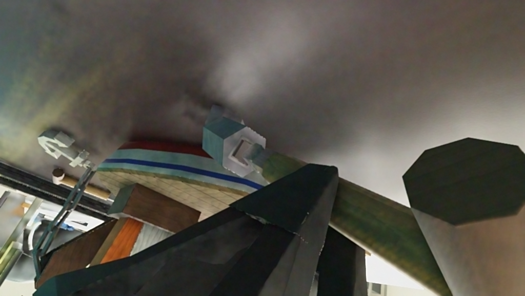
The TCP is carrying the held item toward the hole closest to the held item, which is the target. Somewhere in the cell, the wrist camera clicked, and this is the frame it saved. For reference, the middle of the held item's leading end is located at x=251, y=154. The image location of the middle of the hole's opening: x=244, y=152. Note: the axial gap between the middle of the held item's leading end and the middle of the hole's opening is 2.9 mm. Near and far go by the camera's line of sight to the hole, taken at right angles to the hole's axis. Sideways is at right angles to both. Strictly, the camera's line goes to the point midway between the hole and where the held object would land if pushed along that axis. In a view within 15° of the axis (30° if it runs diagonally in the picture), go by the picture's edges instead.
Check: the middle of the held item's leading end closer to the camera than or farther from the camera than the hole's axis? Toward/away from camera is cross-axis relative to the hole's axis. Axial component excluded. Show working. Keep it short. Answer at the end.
Leading end at x=251, y=154, hole at x=244, y=152
Gap along the axis ≈ 2.9 mm
Pushed straight in, it lands at x=249, y=153
Its miss has a component of 4.2 px farther from the camera
Scale that way ≈ 1.72 px/mm
Offset = 4.2 / 1.72 = 2.4 mm
Final answer: Farther

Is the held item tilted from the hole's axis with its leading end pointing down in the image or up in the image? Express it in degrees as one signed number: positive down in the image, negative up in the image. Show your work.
Leading end at x=251, y=154
50 mm back along its center line: x=310, y=186
If it were straight, that would be at x=307, y=188
The difference has a component of 3.2 px up in the image
At about 2.79 px/mm, that's 3.2 / 2.79 = 1.1 mm
Its back end leans asin(1.1 / 50) = 1° that way, so its leading end points down in the image
Final answer: 1

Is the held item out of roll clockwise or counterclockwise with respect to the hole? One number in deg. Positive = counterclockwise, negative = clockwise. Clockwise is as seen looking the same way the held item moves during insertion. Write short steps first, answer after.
Across its leading end, its midline runs from x=245, y=160 to x=257, y=149
Matched to the hole, that would run from x=246, y=161 to x=255, y=147
So it's rolled about 18° clockwise
Final answer: -18

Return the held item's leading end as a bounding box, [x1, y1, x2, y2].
[240, 143, 261, 166]

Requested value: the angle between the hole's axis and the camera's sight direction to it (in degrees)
27
